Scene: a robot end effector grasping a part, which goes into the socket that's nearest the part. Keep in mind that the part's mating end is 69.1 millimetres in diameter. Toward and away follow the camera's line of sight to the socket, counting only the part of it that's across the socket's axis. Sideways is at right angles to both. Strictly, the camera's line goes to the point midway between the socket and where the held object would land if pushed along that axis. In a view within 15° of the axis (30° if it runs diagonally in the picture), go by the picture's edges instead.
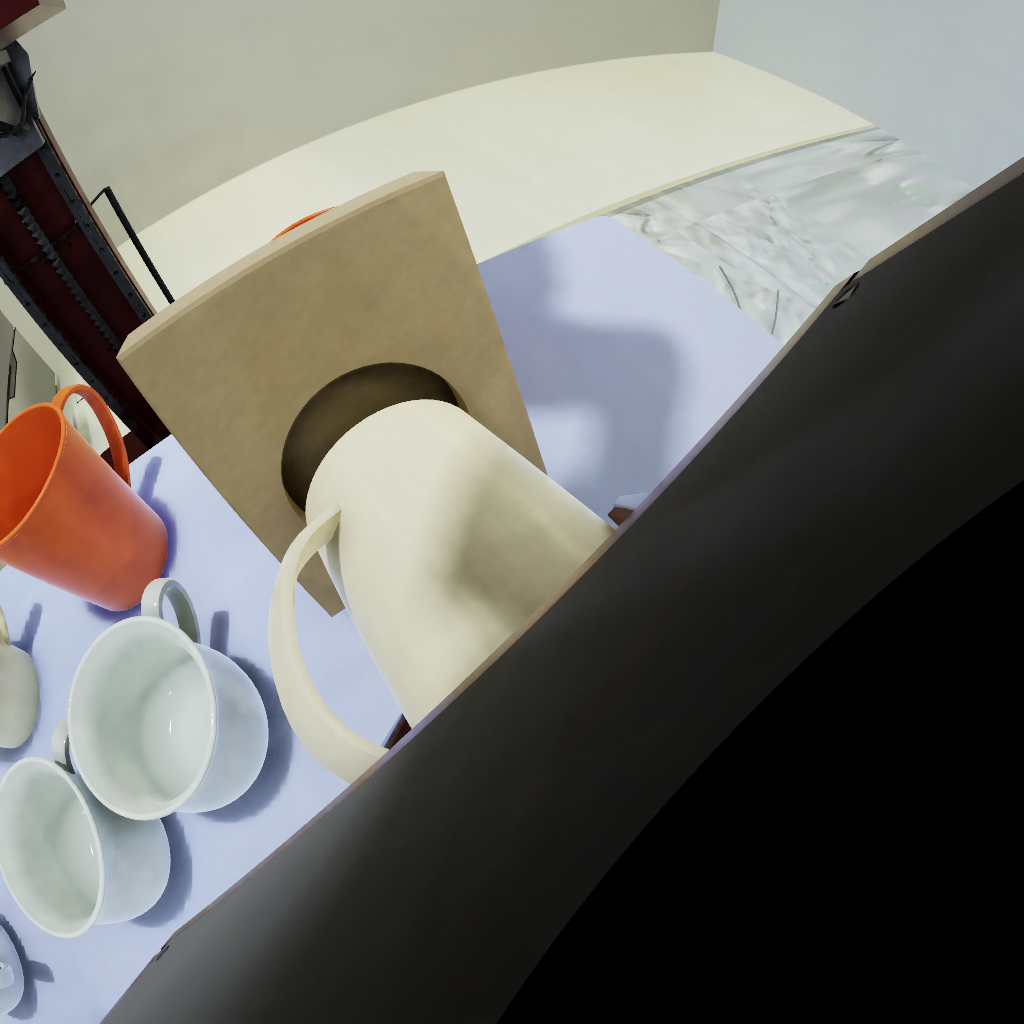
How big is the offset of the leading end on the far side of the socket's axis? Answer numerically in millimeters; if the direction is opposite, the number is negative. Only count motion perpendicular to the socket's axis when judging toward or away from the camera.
6.4
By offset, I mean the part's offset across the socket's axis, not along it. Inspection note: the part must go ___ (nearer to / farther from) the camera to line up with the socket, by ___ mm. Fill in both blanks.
Nearer to, 6.4 mm
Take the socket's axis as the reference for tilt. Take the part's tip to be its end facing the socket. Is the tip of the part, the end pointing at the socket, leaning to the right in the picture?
No
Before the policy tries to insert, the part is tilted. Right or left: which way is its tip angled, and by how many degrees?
Left, 4 degrees
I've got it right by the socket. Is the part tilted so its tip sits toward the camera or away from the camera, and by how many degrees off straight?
Tip toward the camera, 12°
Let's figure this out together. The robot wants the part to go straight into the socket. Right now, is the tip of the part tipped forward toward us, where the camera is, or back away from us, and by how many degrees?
Forward toward us, 12 degrees.
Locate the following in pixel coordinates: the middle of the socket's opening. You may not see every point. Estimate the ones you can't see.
x=381, y=459
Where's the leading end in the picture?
x=398, y=487
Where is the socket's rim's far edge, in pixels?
x=423, y=523
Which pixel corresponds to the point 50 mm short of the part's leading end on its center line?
x=481, y=588
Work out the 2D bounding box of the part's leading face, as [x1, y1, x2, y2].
[304, 398, 480, 562]
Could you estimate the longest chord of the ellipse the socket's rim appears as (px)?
202 px
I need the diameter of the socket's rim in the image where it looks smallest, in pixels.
168 px
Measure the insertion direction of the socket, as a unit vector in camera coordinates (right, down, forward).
[-0.49, -0.53, 0.69]
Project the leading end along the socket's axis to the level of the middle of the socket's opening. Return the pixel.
x=388, y=473
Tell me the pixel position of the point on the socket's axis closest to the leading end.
x=390, y=473
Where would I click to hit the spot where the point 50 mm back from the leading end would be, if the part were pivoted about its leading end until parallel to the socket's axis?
x=460, y=579
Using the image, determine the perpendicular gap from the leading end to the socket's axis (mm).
6.4 mm
